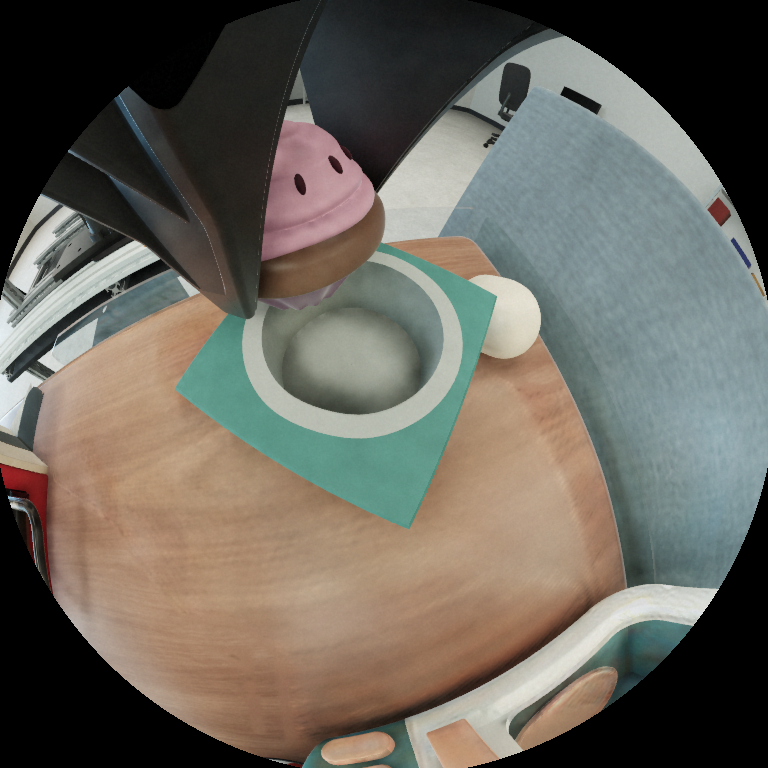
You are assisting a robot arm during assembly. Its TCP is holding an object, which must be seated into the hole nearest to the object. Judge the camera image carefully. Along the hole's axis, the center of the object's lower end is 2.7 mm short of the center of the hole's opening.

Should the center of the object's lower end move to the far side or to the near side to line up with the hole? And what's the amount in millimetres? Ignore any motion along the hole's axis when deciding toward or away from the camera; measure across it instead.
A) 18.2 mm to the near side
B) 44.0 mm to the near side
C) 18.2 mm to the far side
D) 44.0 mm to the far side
A
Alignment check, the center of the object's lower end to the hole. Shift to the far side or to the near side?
near side
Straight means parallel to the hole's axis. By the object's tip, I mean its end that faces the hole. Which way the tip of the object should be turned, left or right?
It should be turned to the left.
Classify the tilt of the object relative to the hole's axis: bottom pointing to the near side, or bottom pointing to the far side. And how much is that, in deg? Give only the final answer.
1° to the near side
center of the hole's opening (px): (352, 323)
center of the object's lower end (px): (301, 280)
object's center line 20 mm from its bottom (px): (290, 232)
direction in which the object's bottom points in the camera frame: [-0.07, 0.37, 0.93]
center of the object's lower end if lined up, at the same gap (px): (353, 318)
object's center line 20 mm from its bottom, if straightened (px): (293, 233)
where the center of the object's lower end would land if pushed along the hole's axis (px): (302, 285)
